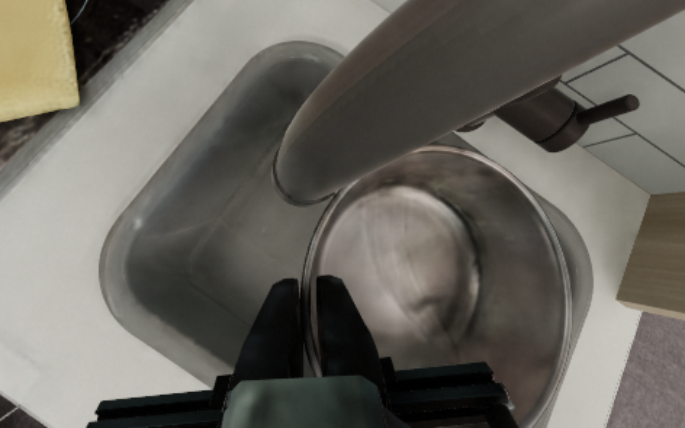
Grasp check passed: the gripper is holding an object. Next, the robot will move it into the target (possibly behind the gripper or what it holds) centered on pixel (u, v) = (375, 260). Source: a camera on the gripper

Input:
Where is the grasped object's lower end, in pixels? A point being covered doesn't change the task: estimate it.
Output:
(394, 272)
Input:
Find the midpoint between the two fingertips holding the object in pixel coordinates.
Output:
(309, 301)
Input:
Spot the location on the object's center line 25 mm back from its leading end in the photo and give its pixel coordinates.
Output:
(417, 281)
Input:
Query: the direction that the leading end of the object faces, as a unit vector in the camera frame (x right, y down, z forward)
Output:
[-0.22, 0.19, 0.96]
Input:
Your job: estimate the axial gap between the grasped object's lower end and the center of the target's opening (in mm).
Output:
5.9
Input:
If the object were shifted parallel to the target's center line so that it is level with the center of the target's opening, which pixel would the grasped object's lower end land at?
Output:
(390, 271)
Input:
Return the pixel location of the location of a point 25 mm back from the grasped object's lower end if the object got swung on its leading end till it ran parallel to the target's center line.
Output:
(414, 279)
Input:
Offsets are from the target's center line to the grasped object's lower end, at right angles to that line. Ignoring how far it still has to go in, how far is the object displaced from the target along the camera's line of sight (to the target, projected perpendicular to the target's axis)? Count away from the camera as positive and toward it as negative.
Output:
+9.6 mm
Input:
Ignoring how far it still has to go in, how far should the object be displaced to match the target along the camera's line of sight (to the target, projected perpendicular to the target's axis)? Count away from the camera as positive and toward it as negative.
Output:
-9.6 mm
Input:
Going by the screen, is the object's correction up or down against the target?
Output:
The correction is up on the screen.
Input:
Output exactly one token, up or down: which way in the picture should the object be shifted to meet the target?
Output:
up
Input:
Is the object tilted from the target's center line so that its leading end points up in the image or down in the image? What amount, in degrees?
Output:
1 deg up
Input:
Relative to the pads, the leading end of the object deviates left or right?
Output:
Left
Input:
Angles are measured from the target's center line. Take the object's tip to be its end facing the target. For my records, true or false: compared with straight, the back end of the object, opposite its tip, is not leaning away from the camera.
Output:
False
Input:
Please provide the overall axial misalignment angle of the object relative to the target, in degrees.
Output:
4
